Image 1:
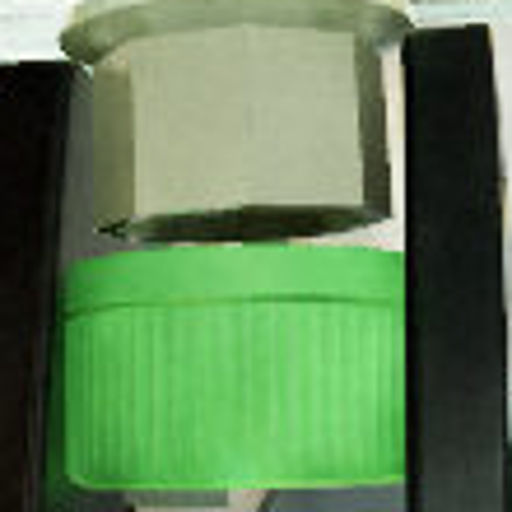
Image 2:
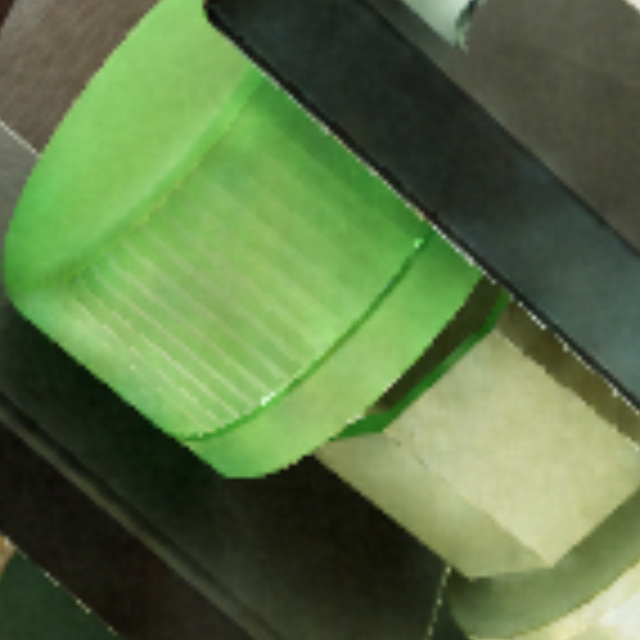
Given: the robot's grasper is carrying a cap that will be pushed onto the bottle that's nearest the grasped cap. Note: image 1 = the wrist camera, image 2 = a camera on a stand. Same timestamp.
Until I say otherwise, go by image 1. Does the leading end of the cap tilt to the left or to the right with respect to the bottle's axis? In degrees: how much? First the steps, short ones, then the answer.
Leading end at [247, 271]
10 mm back along its center line: [251, 408]
If it were straight, that would be at [254, 408]
The difference has a component of 3.9 px to the left
At about 14.19 px/mm, that's 3.9 / 14.19 = 0.3 mm
Its tail end leans asin(0.3 / 10) = 2° that way, so its leading end points to the right
Final answer: Right, 2°

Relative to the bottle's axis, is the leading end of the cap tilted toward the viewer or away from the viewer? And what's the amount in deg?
Away, 2°

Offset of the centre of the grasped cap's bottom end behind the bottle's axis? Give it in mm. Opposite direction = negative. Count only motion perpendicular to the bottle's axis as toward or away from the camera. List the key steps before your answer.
Image 1: leading end at [247, 271], bottle at [246, 226]
Image 2: leading end at [378, 280], bottle at [428, 288]
Let g be the gap along the axis, d the offset away from image 1's camera, and s the offset to the right in image 1
s ≈ 0.0 mm
In image 1 it looks 3.3 mm out along the axis: 0.99 g + 0.13 d = 3.3
In image 2 it looks 1.3 mm across the axis (down is positive): 0.64 d - 0.77 s = 1.3
Solving: g = 3.1 mm, d = 2.0 mm
Final answer: 2.0
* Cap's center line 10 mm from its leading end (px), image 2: [236, 164]
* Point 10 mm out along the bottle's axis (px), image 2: [290, 175]
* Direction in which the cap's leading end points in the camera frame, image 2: [0.76, 0.60, 0.23]
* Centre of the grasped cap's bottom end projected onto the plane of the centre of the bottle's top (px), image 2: [421, 314]
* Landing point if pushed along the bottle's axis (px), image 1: [245, 230]

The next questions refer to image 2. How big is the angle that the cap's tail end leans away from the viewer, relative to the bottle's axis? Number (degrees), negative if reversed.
3

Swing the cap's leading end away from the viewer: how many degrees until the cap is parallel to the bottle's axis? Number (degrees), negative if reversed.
3

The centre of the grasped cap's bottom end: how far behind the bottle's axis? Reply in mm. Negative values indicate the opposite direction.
-1.6

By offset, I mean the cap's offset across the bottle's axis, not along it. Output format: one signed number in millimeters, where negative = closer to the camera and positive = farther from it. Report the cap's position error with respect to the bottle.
-1.6
